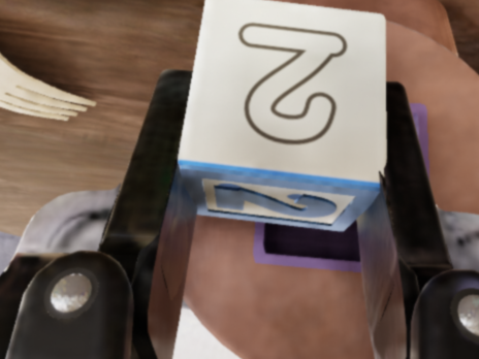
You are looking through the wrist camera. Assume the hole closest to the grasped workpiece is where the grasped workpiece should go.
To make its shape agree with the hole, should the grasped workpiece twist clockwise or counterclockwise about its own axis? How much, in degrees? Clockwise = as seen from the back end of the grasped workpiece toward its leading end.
1 deg counterclockwise
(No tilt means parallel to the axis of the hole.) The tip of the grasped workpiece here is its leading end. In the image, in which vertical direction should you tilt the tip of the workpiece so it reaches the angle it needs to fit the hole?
Up
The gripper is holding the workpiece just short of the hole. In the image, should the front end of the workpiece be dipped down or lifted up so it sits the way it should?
up
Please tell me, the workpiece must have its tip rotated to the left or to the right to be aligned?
To the right.
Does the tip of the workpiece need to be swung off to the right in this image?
Yes.
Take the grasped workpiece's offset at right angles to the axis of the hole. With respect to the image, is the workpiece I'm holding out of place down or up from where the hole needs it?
up
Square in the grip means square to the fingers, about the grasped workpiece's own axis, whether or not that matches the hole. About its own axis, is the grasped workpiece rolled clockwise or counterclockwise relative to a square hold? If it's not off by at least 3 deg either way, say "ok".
ok
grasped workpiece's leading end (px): x=274, y=149
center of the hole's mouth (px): x=344, y=179
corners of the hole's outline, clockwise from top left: x=273, y=100, x=418, y=110, x=423, y=267, x=262, y=255
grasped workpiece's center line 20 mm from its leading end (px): x=283, y=108
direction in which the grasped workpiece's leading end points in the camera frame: [-0.06, 0.42, 0.91]
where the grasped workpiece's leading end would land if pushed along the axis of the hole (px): x=274, y=153
